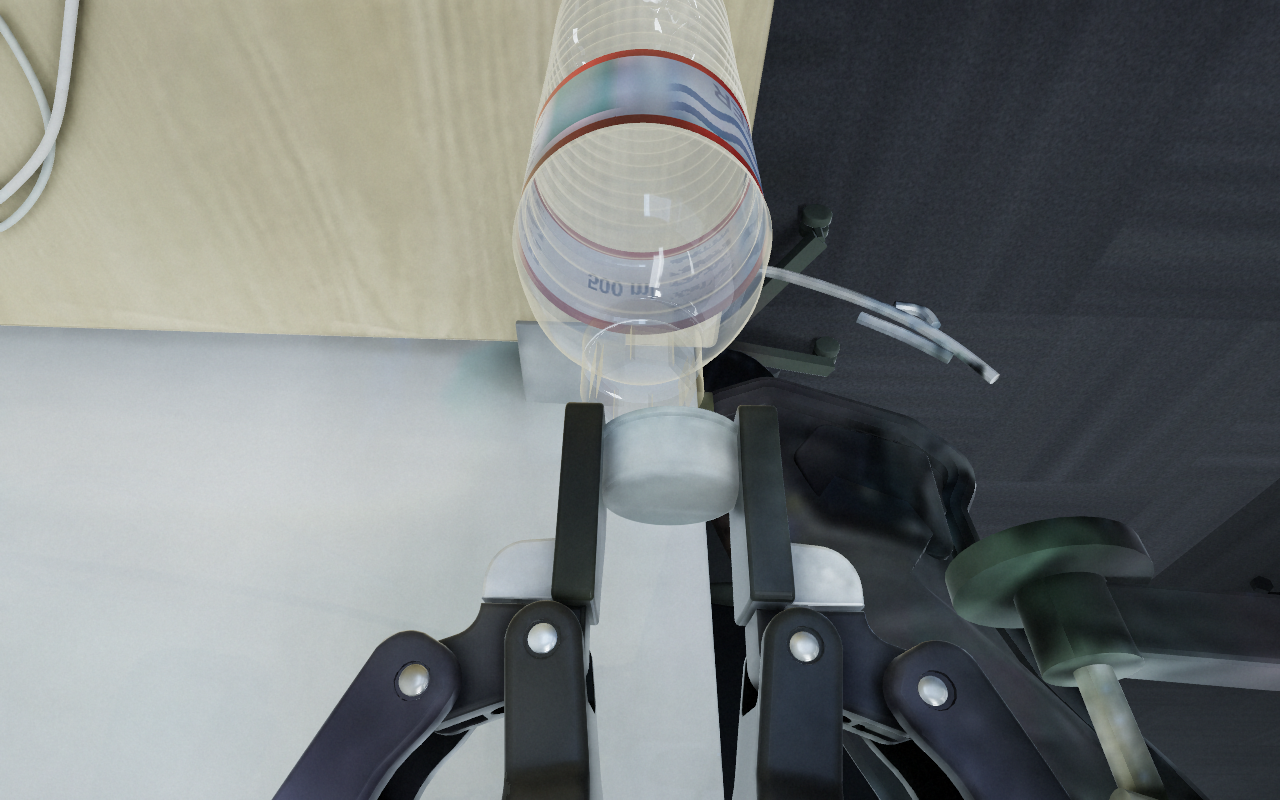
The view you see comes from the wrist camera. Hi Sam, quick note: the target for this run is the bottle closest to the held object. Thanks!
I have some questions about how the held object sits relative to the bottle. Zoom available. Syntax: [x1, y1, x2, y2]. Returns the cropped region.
[540, 320, 820, 600]
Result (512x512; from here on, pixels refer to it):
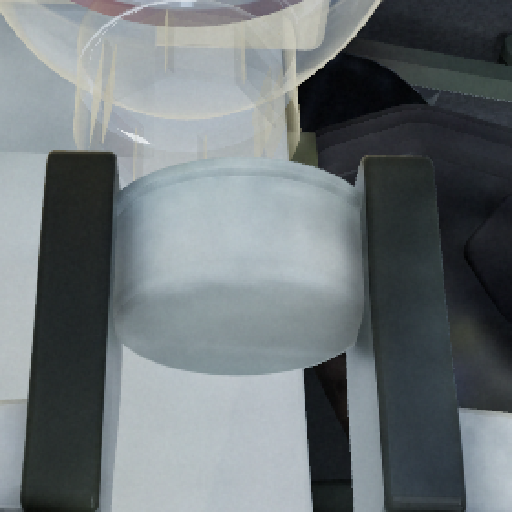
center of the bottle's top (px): (186, 136)
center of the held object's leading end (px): (237, 225)
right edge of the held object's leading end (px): (373, 224)
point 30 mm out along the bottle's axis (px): (186, 370)
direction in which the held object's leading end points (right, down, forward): [0.01, -0.85, 0.53]
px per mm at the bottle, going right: 9.0
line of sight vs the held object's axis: 62 degrees
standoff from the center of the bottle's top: 10 mm
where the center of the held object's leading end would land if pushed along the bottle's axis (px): (235, 155)
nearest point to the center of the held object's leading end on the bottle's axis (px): (186, 206)
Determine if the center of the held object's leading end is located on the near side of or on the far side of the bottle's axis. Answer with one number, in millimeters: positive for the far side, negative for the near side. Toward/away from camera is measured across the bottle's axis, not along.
3
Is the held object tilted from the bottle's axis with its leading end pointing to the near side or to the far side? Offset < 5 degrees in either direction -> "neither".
near side
